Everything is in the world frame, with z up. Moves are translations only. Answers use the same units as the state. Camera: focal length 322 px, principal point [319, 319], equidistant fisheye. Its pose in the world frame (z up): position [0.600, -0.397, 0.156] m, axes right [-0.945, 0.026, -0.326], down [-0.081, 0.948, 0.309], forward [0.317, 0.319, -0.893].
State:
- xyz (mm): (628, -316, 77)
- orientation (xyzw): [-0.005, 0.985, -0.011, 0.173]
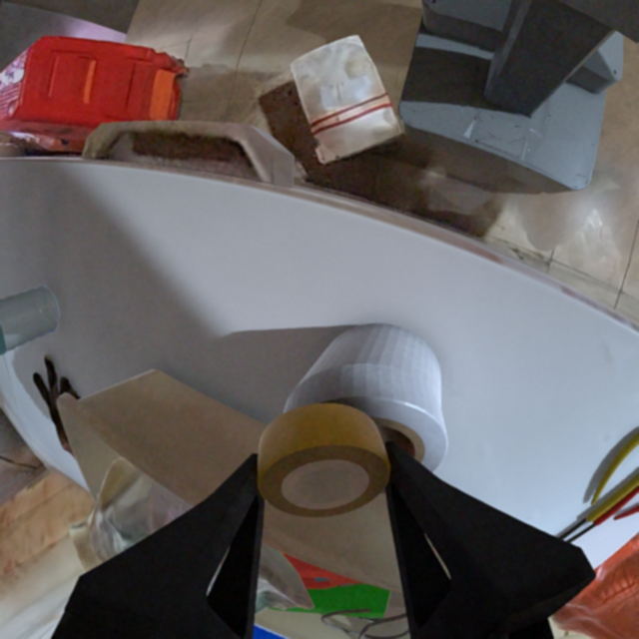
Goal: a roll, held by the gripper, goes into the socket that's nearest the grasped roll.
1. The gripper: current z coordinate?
77 mm

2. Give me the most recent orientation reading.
[-0.005, 0.985, -0.011, 0.173]

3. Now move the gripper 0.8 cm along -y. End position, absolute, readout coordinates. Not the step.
(628, -324, 77)
